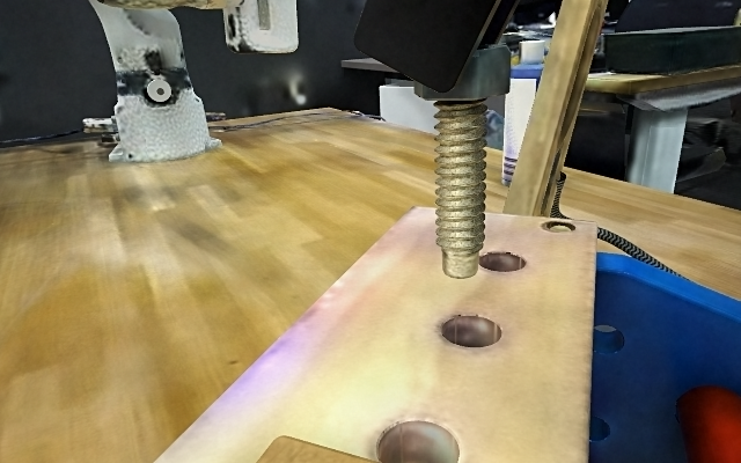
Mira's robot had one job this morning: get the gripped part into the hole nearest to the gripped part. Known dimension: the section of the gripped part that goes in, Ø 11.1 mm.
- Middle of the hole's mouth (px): (471, 329)
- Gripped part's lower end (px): (460, 272)
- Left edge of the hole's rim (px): (441, 328)
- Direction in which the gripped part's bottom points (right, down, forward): [0.06, 0.93, 0.37]
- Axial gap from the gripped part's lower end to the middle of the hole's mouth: 12.9 mm
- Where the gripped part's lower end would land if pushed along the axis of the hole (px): (459, 318)
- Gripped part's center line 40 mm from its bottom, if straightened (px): (462, 101)
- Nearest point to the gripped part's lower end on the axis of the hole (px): (472, 281)

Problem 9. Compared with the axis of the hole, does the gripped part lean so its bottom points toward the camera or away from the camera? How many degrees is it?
Away, 0.3°

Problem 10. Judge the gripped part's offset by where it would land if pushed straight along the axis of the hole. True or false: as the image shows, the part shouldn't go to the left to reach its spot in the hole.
True

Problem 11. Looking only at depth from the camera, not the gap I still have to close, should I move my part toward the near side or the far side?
Toward the near side.

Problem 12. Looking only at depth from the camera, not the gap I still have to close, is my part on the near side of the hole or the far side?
It's on the far side.
